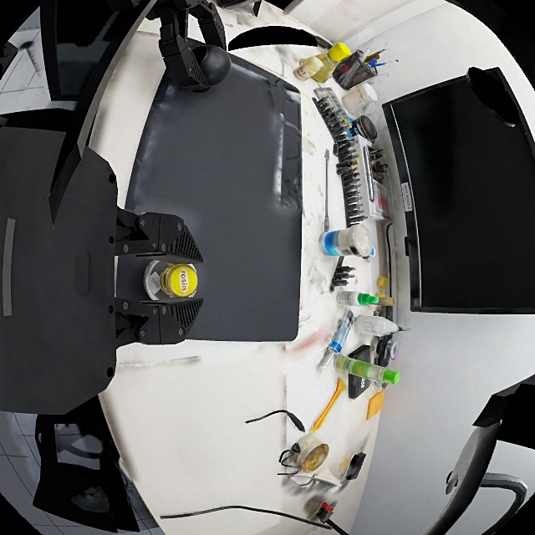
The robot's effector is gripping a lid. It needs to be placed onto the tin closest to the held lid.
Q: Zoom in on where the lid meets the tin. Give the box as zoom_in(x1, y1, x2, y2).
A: zoom_in(140, 220, 240, 320)
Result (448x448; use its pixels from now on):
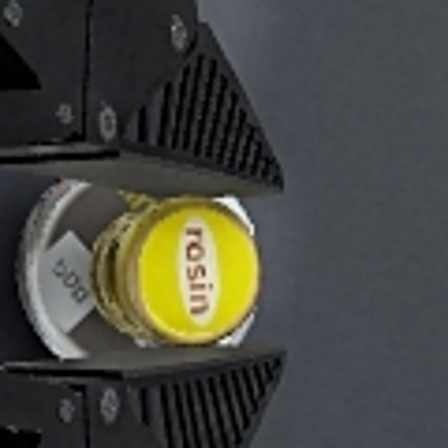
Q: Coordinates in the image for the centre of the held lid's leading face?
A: (183, 271)
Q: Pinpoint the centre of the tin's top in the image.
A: (160, 274)
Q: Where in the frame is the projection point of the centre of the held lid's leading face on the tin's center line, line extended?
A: (184, 275)
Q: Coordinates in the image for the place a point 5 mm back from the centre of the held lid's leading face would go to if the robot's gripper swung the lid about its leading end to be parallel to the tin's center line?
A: (189, 271)
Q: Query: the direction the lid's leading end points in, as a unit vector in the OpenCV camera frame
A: [-0.65, 0.06, 0.75]
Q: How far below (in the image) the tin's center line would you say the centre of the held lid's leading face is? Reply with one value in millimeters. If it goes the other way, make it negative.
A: -0.7
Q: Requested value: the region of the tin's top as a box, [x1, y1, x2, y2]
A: [102, 213, 217, 334]
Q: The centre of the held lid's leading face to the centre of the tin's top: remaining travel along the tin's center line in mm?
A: Unclear from nearly end-on: roughly 16 to 42 mm. A side view would help.
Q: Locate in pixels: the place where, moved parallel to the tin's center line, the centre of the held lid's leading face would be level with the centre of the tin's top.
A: (160, 270)
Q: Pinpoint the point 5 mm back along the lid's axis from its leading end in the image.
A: (192, 271)
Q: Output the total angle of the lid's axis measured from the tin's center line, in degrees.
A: 6°
